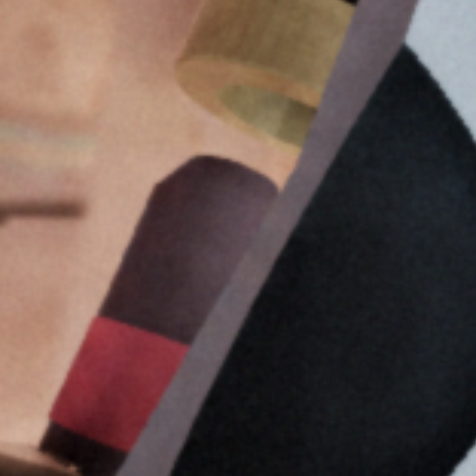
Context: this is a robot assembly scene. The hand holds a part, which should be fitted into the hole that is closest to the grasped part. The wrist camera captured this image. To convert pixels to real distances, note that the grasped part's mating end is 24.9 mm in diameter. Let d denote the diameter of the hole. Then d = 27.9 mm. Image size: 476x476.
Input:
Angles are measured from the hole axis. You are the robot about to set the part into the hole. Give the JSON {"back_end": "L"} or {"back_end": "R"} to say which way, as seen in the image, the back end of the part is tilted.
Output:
{"back_end": "R"}
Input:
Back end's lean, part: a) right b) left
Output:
a
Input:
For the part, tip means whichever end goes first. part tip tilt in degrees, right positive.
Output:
-2
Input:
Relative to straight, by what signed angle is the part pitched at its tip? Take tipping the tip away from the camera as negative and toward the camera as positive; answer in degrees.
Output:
-5°
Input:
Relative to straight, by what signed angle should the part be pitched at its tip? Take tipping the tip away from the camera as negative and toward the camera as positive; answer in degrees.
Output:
+5°
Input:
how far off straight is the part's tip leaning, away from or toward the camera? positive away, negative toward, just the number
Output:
+5°
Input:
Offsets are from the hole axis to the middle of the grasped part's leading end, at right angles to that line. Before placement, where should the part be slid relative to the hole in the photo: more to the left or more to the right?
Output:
It should be slid more to the right.
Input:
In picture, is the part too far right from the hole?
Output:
No
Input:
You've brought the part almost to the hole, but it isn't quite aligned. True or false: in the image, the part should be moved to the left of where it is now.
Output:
False
